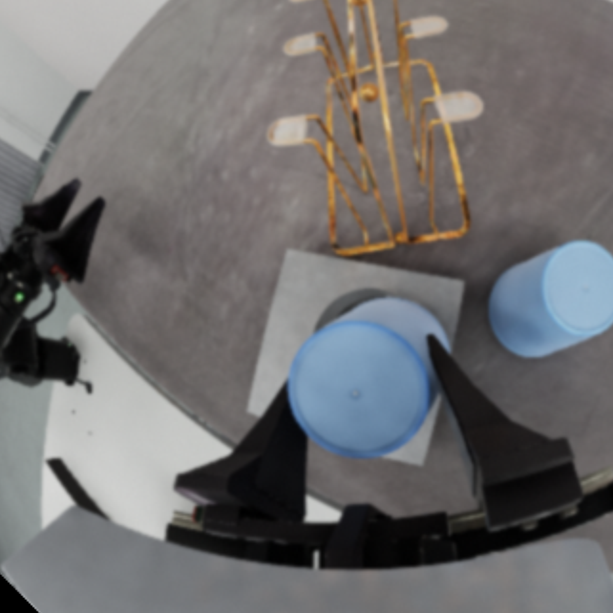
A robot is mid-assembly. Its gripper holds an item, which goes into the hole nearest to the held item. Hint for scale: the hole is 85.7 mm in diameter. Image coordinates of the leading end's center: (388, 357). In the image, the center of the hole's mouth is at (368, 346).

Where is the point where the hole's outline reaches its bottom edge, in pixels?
(368, 405)
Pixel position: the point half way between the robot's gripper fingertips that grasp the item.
(365, 354)
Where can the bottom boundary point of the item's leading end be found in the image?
(389, 415)
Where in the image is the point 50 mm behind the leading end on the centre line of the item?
(377, 369)
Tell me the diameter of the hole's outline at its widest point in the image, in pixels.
117 px
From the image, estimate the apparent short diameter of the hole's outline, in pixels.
116 px
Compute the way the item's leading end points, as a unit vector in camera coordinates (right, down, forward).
[0.18, 0.20, 0.96]
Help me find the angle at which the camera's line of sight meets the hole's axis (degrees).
10.5°
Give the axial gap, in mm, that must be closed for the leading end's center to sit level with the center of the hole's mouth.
Unclear when looking along the axis: about 0 to 24 mm. A look from the side would settle it.
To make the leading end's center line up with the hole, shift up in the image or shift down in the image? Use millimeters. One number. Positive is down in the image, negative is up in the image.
-7.9
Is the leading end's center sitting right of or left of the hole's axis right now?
right
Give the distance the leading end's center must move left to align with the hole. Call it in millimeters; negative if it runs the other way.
+15.7
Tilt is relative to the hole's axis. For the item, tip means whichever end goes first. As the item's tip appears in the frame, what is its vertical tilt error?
Tip tilted up
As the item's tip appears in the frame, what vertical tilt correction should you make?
Tip tilted down
